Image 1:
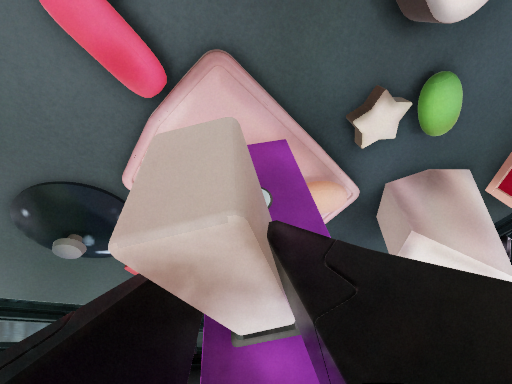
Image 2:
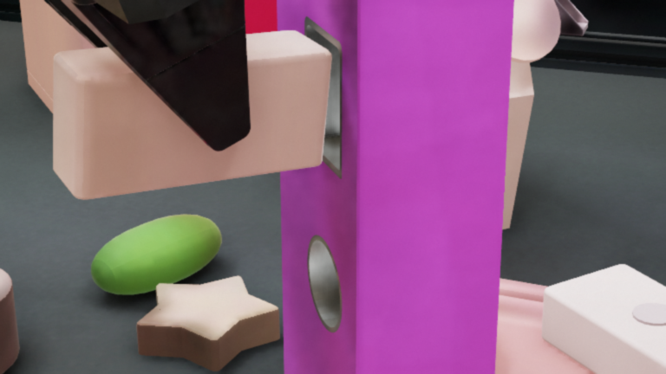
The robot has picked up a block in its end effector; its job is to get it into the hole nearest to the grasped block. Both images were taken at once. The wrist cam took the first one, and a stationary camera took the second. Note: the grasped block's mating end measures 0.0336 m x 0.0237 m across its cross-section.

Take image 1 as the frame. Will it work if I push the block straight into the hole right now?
No. Swing the block's tail end 8.5 degrees to the right and 4.5 degrees further from the camera, pivoting on its leading end. Then guide it straight in.

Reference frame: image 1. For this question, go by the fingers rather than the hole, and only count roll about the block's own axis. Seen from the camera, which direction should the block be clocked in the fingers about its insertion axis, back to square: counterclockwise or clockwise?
counterclockwise

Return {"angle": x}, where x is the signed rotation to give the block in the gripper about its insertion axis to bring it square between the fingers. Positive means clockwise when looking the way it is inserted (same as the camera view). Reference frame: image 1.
{"angle": -2.7}

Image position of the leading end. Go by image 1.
[262, 287]

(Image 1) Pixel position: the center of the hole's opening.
[262, 289]

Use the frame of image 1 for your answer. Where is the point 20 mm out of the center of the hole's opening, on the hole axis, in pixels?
[258, 266]

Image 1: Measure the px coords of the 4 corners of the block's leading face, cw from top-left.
[235, 257], [280, 247], [297, 325], [240, 336]

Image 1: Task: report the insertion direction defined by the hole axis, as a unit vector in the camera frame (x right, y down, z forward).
[0.11, 0.75, 0.66]

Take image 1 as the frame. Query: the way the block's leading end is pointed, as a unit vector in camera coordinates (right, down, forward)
[0.24, 0.66, 0.71]

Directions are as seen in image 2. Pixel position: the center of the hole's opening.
[323, 96]

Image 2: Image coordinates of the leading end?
[311, 96]

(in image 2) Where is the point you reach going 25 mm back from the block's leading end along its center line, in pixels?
[229, 105]

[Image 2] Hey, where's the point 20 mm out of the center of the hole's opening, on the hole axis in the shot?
[254, 106]

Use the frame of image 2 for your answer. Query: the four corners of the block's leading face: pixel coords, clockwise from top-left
[296, 26], [336, 51], [326, 167], [288, 137]

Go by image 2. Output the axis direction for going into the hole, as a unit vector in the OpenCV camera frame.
[0.93, -0.15, 0.32]

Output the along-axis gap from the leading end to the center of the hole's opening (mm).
3.3 mm

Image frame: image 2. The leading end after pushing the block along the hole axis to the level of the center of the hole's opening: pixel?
[322, 95]

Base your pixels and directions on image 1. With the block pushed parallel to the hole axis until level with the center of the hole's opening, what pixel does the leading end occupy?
[262, 290]
